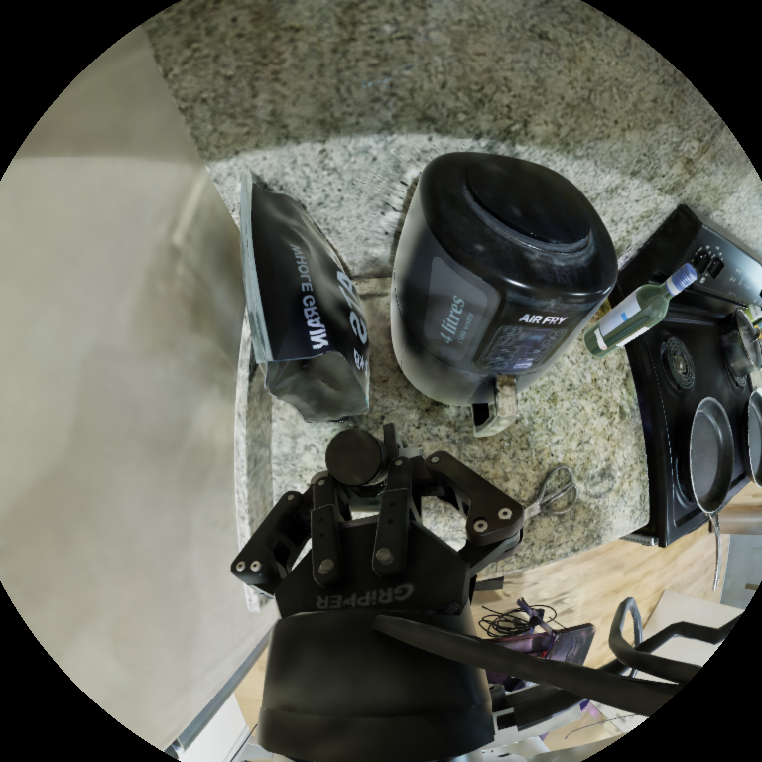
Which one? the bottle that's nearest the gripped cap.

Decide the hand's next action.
Swing the gripped cap's tail end 10° right, pivoting on its leading end. Move the gripped cap 2.4 mm left and 13.0 mm down in the image. Then slide it straight on.
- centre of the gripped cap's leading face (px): (368, 460)
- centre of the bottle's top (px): (366, 480)
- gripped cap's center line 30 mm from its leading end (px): (355, 457)
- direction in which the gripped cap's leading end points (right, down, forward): [0.19, 0.31, 0.93]
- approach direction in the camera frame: [0.01, 0.28, 0.96]
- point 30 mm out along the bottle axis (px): (363, 482)
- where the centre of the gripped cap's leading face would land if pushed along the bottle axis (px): (370, 461)
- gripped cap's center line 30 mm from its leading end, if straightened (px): (365, 459)
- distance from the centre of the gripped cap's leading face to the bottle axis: 13.2 mm
